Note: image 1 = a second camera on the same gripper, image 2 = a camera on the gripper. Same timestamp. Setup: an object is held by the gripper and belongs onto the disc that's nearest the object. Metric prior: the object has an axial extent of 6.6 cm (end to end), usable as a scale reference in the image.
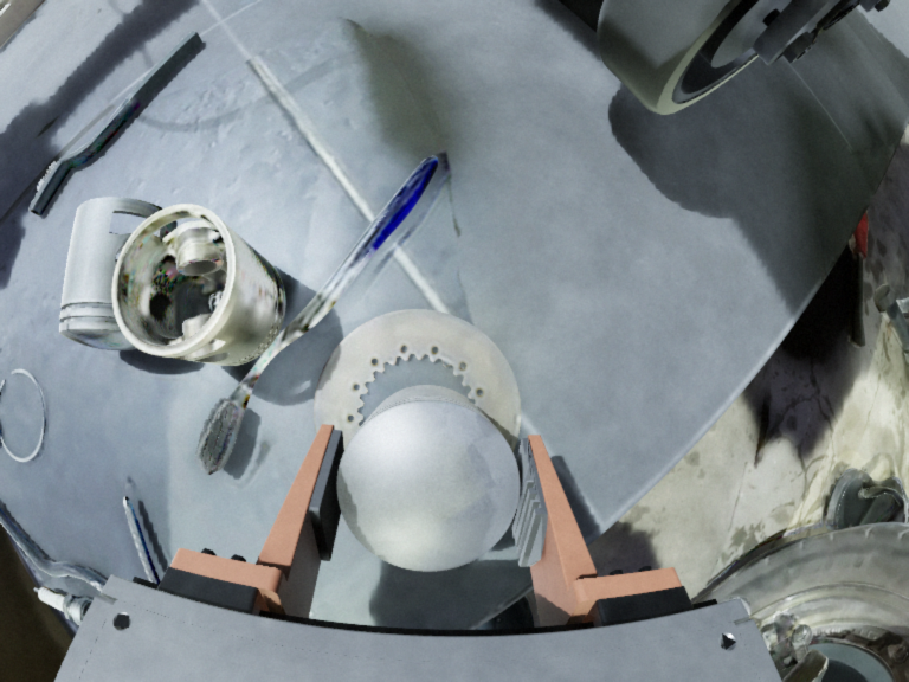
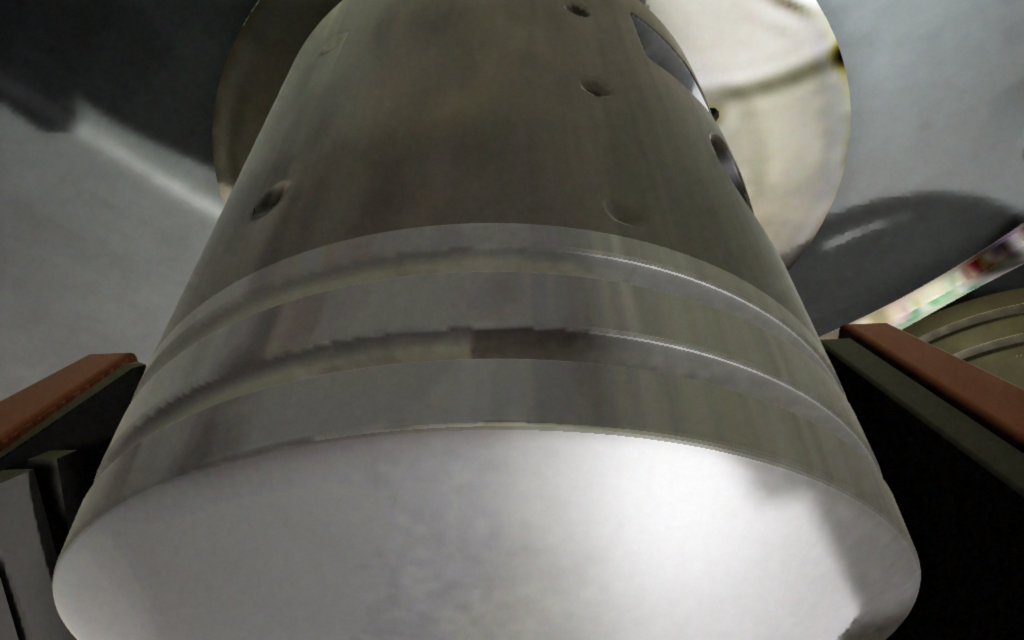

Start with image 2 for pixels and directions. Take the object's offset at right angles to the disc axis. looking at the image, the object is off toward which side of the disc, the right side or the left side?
the left side
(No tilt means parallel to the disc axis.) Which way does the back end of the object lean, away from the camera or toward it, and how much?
Toward the camera, 5 degrees.
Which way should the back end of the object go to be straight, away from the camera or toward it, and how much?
Away from the camera, 5 degrees.
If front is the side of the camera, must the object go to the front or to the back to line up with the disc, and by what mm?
To the back, 15 mm.
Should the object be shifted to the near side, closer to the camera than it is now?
No
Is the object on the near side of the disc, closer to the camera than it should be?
Yes
